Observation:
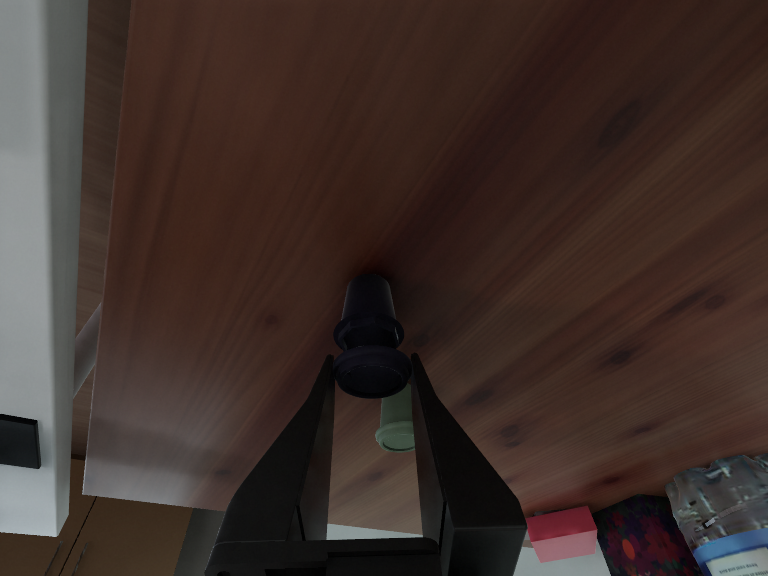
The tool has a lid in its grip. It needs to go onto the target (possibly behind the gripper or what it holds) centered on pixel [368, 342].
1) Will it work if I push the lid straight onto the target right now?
Not yet. Swing the lid's tail end 2.8° to the near side, pivoting on its leading end. Shift the lid 2 mm left and 5 mm to the far side. Then slide it straight on.
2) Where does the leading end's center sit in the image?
(372, 368)
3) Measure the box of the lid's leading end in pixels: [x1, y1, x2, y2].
[332, 344, 412, 387]
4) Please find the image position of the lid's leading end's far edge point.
(372, 387)
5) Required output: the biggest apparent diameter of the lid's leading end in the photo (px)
80
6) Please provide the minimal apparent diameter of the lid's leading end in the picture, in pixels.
43
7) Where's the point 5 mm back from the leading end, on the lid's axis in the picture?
(372, 377)
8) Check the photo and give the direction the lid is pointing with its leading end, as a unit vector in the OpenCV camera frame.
[-0.02, -0.73, 0.69]
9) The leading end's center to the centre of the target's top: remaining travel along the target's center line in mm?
18 mm
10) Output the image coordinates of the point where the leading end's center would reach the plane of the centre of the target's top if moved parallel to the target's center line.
(372, 336)
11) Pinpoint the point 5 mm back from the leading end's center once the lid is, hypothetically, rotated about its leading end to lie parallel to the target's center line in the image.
(372, 377)
